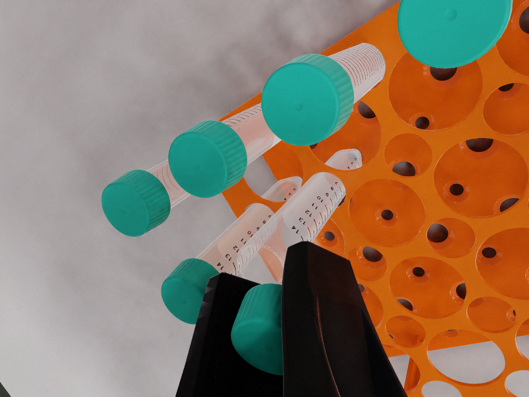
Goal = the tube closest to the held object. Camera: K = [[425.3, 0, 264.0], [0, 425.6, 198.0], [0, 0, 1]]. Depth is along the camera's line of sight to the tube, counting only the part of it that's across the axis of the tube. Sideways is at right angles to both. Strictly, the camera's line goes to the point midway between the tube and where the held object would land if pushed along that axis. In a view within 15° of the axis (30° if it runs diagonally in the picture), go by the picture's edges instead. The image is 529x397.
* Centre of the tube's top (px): (260, 267)
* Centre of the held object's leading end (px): (282, 313)
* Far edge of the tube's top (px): (249, 284)
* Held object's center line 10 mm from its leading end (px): (270, 345)
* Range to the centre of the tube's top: 12.8 cm
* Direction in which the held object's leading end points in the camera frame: [0.32, -0.53, 0.78]
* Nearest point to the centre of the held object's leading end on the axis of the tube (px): (236, 296)
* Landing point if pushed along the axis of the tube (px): (302, 281)
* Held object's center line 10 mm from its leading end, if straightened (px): (266, 339)
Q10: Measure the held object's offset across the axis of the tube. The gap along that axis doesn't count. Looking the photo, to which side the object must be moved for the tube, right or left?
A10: Left
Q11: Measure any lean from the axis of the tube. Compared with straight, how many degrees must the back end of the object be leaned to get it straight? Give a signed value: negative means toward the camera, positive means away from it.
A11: -5°
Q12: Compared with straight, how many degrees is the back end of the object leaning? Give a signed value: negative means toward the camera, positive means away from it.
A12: +5°
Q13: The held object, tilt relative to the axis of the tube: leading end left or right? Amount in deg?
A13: Left, 9 deg
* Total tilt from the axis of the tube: 10 deg
